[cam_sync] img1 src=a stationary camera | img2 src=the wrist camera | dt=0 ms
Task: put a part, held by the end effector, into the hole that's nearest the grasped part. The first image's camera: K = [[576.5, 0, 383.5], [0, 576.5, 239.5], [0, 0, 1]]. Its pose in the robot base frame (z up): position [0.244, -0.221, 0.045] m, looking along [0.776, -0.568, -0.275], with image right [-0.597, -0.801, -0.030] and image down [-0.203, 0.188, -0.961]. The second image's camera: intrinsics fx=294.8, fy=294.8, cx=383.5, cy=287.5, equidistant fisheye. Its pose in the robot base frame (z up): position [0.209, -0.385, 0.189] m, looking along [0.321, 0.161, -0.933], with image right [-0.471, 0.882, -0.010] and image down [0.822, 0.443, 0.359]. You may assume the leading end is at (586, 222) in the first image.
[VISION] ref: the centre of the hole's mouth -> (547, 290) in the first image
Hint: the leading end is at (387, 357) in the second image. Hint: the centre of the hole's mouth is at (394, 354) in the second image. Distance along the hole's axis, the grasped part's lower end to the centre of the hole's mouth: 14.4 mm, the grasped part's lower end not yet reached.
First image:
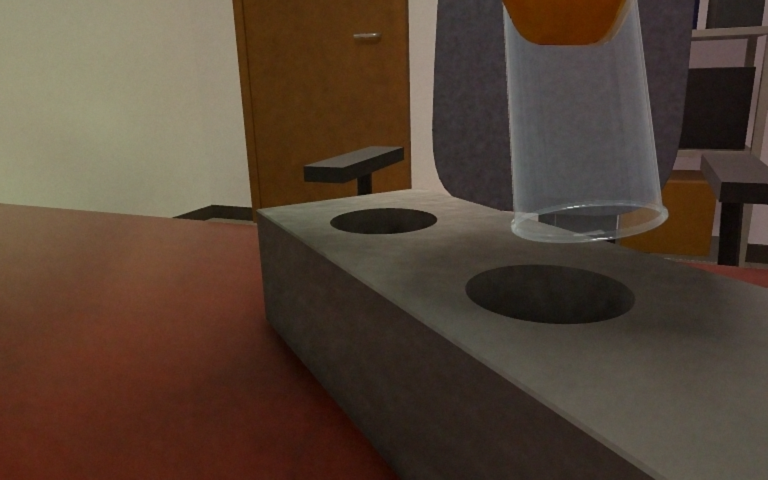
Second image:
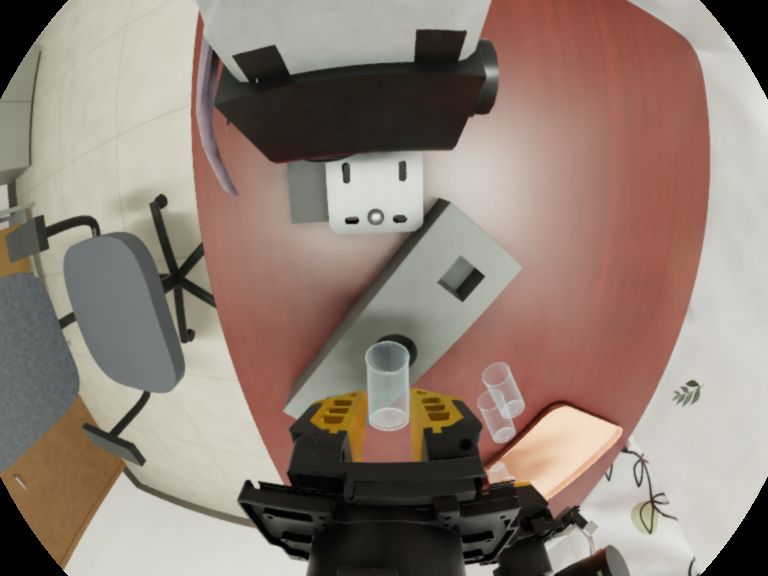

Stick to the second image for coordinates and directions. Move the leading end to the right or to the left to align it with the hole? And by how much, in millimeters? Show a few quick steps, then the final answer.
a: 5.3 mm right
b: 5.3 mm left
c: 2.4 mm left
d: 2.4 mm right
Leading end at (387, 357), hole at (394, 354)
Gap along the axis ≈ 14.4 mm
Pushed straight in, it lands at (387, 346)
Its miss has a component of 6.9 px to the left
Scale that way ≈ 1.31 px/mm
Offset = 6.9 / 1.31 = 5.3 mm
So: a
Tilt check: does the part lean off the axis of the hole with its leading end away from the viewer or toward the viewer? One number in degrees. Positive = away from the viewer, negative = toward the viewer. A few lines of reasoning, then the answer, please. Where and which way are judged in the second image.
If it were straight, the part would be seen about 35° from end-on
It's seen about 43° from end-on
Its back end leans 43 - 35 = 8° away from the viewer, so its leading end points toward the viewer
So: -8
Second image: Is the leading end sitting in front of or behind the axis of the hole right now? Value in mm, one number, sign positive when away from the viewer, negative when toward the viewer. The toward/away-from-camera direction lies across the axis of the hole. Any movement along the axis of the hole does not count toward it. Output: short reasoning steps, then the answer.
The second image: leading end at (387, 357), hole at (394, 354)
The first image: leading end at (586, 222), hole at (547, 290)
Let g be the gap along the axis, d the offset away from the second image's camera, and s the offset to the right in the second image
s ≈ -5.3 mm
In the second image it looks 2.4 mm out along the axis: 0.56 g + 0.83 d + 0.02 s = 2.4
In the first image it looks 15.1 mm out along the axis: 0.94 g + 0.05 d - 0.35 s = 15.1
Solving: g = 14.4 mm, d = -6.7 mm
So: -6.7
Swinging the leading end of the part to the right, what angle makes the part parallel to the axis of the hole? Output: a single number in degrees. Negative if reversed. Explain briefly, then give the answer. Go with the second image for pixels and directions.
Leading end at (387, 357)
50 mm back along its center line: (388, 413)
If it were straight, that would be at (387, 405)
The difference has a component of 1.2 px to the right
At about 1.71 px/mm, that's 1.2 / 1.71 = 0.7 mm
Its back end leans asin(0.7 / 50) = 1° that way, so its leading end points to the left
So: 1
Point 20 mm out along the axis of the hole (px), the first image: (551, 200)
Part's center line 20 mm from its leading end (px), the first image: (578, 129)
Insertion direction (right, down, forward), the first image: [0.03, 0.96, 0.28]
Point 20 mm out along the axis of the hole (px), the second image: (395, 369)
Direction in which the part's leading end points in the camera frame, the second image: [-0.01, -0.49, 0.87]
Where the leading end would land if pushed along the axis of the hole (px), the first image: (581, 285)
